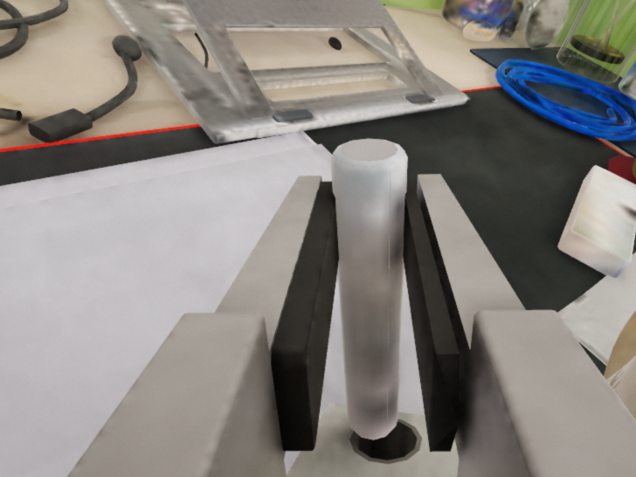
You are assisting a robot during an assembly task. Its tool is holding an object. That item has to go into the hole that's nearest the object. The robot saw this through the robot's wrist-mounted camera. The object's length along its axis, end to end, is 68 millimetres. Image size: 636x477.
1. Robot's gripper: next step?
Swing the object's back end 22° away from the camera, pivoting on its leading end. Shift the object 3.0 mm right. Then guide it straight in.
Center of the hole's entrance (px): (385, 438)
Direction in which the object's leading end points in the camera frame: [0.01, 0.84, 0.54]
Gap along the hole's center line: 5.0 mm
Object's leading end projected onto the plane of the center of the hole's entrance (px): (373, 438)
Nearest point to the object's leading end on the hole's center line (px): (385, 419)
